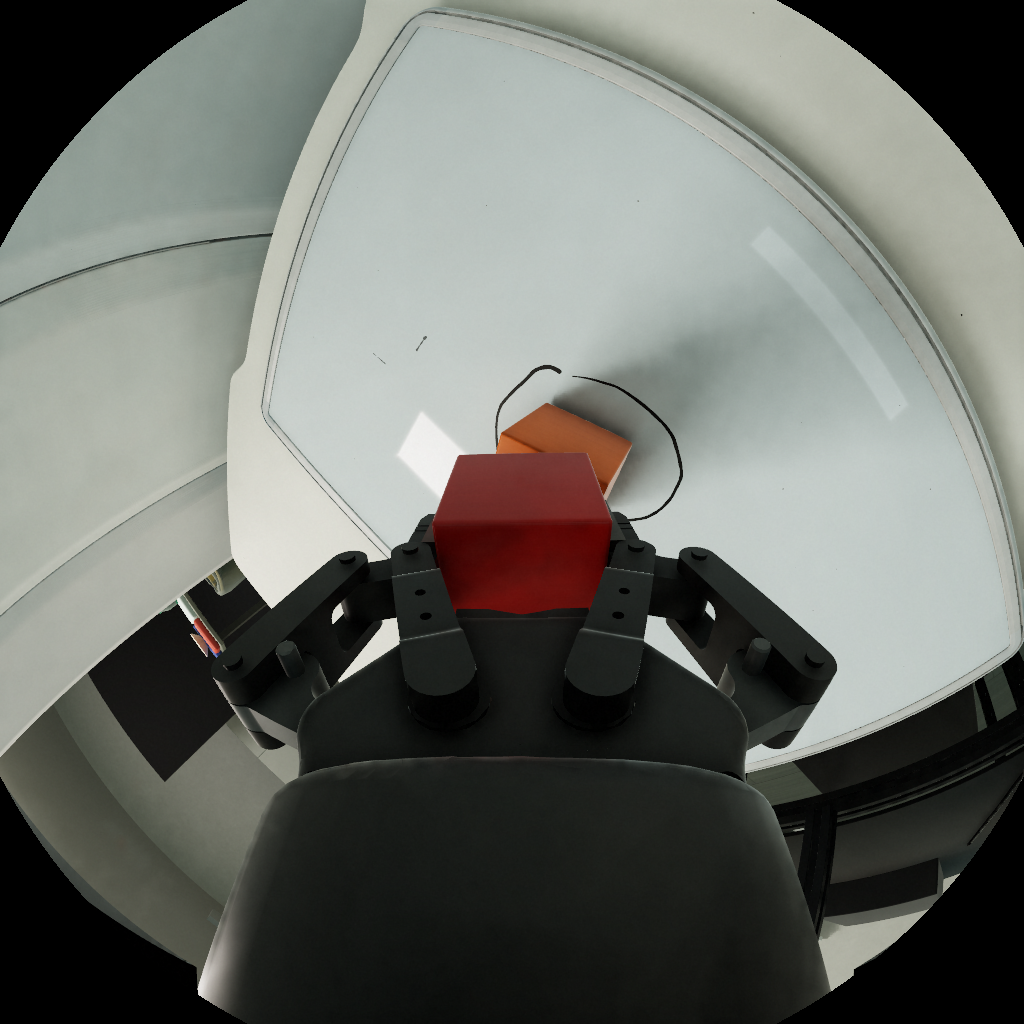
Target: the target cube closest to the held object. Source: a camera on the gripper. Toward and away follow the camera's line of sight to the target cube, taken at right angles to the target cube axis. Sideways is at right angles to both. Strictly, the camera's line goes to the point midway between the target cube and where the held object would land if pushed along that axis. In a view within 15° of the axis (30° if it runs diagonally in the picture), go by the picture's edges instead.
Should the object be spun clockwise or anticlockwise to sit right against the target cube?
clockwise
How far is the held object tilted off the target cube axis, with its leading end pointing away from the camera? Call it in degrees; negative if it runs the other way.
+16
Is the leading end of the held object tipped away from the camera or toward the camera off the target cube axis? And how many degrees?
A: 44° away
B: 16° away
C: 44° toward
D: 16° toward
B
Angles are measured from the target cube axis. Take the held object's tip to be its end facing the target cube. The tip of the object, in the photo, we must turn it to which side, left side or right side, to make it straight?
right
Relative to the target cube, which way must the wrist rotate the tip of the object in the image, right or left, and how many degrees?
Right, 20 degrees
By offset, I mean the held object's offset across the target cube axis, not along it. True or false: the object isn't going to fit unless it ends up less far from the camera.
False
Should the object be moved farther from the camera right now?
Yes
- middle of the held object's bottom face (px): [523, 508]
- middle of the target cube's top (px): [536, 504]
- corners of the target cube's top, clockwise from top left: [500, 431], [608, 485], [567, 568], [478, 519]
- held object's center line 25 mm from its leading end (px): [523, 544]
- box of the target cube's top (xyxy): [478, 431, 608, 568]
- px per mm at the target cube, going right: 2.3
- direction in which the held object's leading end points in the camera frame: [0.03, -0.51, 0.86]
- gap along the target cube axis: 13 mm
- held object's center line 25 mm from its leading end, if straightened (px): [493, 541]
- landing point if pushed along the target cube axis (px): [536, 495]
